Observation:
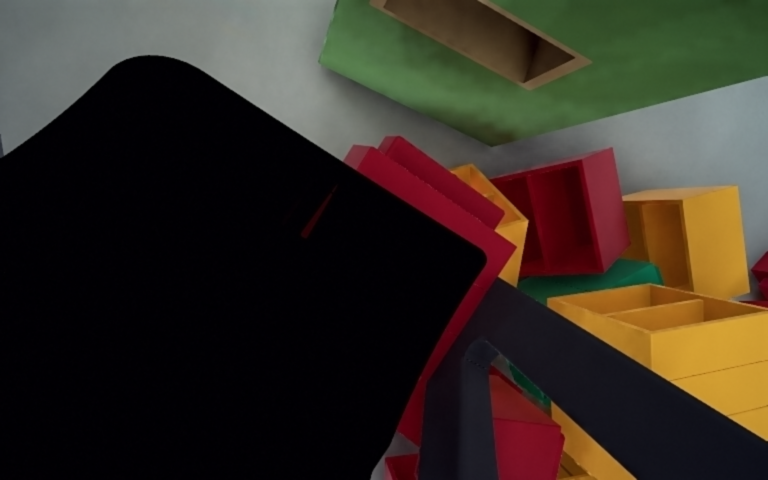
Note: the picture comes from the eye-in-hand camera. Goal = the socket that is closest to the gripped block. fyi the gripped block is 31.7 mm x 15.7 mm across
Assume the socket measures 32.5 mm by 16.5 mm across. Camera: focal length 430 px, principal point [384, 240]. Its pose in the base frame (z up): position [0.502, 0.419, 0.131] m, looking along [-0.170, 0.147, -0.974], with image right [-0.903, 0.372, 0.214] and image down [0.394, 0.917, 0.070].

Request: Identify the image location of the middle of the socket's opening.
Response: [474, 31]

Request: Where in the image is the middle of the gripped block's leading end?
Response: [447, 173]

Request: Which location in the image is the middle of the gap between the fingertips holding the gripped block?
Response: [392, 251]

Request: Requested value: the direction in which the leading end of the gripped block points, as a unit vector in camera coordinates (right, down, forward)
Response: [0.54, -0.84, -0.06]

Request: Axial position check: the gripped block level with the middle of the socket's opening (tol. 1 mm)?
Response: No

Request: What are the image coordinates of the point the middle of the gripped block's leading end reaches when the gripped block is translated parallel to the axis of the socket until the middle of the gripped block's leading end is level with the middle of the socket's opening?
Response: [497, 40]

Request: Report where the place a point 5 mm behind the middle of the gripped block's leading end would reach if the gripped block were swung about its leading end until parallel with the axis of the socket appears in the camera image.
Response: [437, 199]

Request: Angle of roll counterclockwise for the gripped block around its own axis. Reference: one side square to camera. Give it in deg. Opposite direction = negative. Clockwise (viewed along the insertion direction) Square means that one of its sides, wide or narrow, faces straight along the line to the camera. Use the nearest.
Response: -22

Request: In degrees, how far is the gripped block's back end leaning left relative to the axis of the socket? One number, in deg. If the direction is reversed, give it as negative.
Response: 12

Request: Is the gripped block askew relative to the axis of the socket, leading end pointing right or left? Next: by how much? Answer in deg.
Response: Right, 12 degrees

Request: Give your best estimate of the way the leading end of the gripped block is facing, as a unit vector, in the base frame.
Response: [-0.81, -0.58, 0.12]

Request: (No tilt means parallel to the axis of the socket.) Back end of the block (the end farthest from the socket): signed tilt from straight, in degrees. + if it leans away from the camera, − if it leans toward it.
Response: 4°

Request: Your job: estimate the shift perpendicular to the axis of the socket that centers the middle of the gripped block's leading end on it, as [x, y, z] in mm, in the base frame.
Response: [3.2, -3.0, -0.8]

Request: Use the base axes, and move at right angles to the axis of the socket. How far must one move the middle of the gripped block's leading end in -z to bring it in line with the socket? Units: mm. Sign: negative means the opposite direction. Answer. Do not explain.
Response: 1

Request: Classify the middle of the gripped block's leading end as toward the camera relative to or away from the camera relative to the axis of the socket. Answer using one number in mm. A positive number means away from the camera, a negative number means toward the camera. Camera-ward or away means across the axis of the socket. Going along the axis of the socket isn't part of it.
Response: 0

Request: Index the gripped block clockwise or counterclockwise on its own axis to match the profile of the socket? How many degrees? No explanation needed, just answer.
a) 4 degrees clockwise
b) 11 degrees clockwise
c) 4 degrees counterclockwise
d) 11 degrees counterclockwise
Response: c
